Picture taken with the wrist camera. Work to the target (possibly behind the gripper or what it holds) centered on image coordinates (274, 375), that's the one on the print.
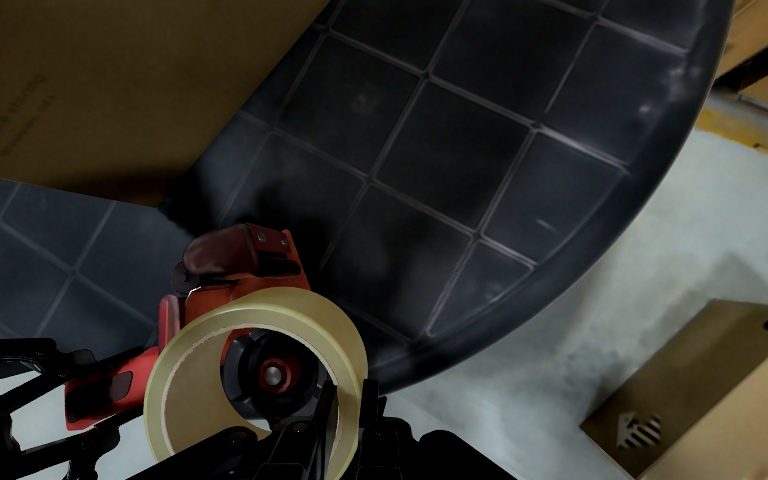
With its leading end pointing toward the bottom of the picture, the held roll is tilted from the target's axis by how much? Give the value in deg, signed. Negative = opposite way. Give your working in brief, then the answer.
Leading end at [284, 368]
30 mm back along its center line: [267, 393]
If it were straight, that would be at [259, 387]
The difference has a component of 6.3 px toward the bottom of the picture
At about 2.07 px/mm, that's 6.3 / 2.07 = 3.0 mm
Its back end leans asin(3.0 / 30) = 6° that way, so its leading end points toward the top of the picture
=> -6
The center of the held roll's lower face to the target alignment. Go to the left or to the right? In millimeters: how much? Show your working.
Leading end at [284, 368], target at [274, 375]
Gap along the axis ≈ 9.7 mm
Pushed straight on, it lands at [291, 364]
Its miss has a component of 16.7 px to the right
Scale that way ≈ 1.54 px/mm
Offset = 16.7 / 1.54 = 10.8 mm
=> 10.8 mm left
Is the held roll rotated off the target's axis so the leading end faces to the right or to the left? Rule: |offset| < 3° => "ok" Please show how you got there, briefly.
Leading end at [284, 368]
30 mm back along its center line: [267, 393]
If it were straight, that would be at [259, 387]
The difference has a component of 7.2 px to the right
At about 1.9 px/mm, that's 7.2 / 1.9 = 3.8 mm
Its back end leans asin(3.8 / 30) = 7° that way, so its leading end points to the left
=> Left
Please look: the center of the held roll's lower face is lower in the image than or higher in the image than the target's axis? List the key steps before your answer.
Leading end at [284, 368], target at [274, 375]
Gap along the axis ≈ 9.7 mm
Pushed straight on, it lands at [291, 364]
Its miss has a component of 12.5 px toward the top of the picture
Scale that way ≈ 1.66 px/mm
Offset = 12.5 / 1.66 = 7.5 mm
=> Higher
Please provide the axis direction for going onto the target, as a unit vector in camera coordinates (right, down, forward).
[0.12, 0.09, 0.99]
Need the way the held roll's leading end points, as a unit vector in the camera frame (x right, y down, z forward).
[-0.01, -0.01, 1.00]
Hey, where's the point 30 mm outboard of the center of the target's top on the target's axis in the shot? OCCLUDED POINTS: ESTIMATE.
[249, 394]
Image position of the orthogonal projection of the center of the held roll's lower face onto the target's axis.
[267, 381]
